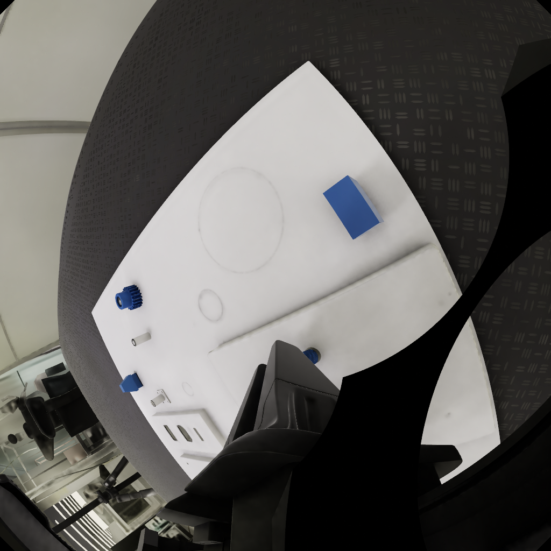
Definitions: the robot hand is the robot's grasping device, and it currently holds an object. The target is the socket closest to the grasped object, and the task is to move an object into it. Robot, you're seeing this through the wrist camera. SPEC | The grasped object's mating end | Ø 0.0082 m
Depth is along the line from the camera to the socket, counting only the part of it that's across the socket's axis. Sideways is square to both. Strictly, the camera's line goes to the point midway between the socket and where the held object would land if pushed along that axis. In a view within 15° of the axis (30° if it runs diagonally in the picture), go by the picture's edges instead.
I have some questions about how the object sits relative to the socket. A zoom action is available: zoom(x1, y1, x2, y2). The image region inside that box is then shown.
zoom(260, 300, 360, 400)
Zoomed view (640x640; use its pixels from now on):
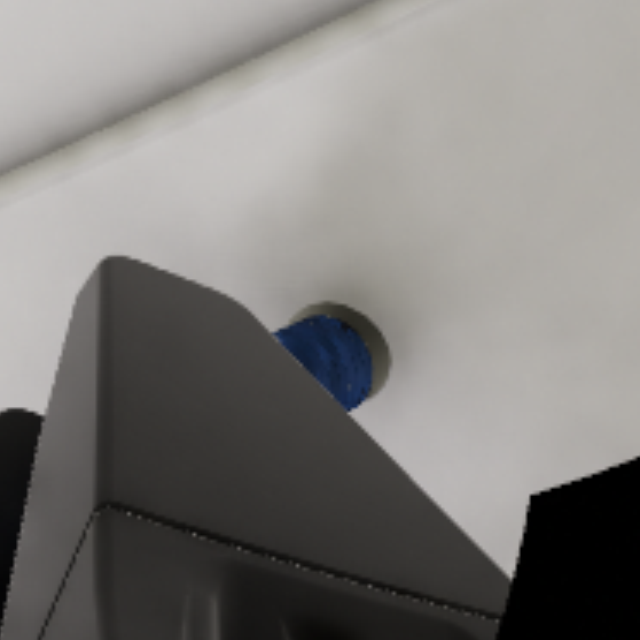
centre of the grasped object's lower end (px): [327, 364]
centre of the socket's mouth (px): [335, 354]
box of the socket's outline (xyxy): [284, 304, 389, 403]
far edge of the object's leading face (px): [298, 399]
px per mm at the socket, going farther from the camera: 10.2
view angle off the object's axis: 33°
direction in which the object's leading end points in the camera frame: [0.60, 0.02, 0.80]
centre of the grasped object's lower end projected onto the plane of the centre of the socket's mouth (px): [335, 354]
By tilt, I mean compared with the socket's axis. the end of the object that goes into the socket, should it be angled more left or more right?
left
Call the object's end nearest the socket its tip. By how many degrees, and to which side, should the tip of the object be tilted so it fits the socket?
14° to the left
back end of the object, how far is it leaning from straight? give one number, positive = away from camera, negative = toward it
-7°
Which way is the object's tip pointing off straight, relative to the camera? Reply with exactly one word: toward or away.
away
